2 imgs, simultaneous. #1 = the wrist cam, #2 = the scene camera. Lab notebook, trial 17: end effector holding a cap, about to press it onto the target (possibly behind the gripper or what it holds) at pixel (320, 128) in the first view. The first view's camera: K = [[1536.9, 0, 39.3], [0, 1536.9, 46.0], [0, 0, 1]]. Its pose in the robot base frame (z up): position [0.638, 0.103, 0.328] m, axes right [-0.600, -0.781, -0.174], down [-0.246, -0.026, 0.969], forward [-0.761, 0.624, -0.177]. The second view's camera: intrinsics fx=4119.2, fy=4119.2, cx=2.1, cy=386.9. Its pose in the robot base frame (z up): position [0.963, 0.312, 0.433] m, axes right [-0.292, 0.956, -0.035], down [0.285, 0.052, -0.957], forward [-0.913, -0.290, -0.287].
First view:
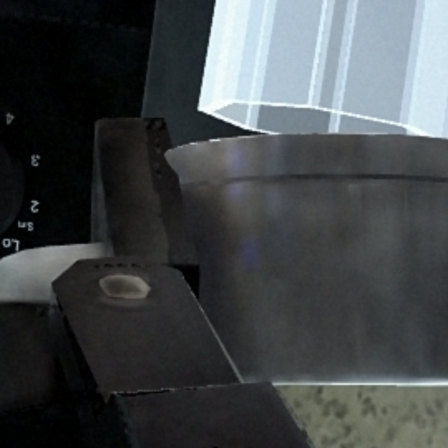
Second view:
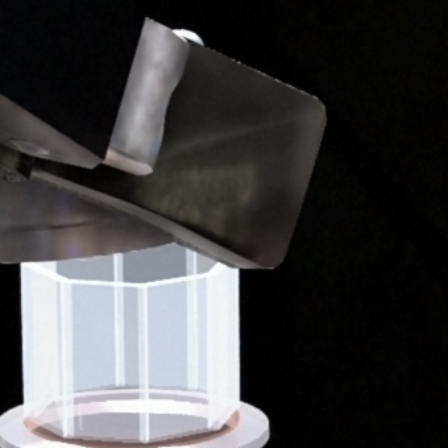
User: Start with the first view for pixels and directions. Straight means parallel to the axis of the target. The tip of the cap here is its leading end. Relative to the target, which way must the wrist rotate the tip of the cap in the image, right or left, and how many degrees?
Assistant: Right, 10 degrees
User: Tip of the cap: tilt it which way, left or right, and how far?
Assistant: 10° to the right
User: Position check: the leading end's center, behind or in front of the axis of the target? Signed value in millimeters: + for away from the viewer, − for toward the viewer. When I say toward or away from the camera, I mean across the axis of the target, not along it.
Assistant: -4.1
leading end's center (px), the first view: (316, 150)
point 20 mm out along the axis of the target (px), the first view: (293, 318)
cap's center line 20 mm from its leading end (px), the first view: (325, 350)
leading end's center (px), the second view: (107, 240)
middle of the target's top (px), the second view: (131, 257)
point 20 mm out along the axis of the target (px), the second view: (126, 97)
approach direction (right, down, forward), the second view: [0.04, 0.96, 0.29]
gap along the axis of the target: 3.0 mm
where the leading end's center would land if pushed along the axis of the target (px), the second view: (108, 264)
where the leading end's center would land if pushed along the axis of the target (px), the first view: (321, 122)
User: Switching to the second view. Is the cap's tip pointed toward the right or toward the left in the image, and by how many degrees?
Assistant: Toward the right, 8°
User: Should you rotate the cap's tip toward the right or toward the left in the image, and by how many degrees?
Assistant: Toward the left, 8°
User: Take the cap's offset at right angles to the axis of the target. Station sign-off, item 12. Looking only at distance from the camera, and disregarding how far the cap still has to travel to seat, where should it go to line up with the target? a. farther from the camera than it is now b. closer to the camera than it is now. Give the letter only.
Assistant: a
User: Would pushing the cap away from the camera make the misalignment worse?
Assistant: No
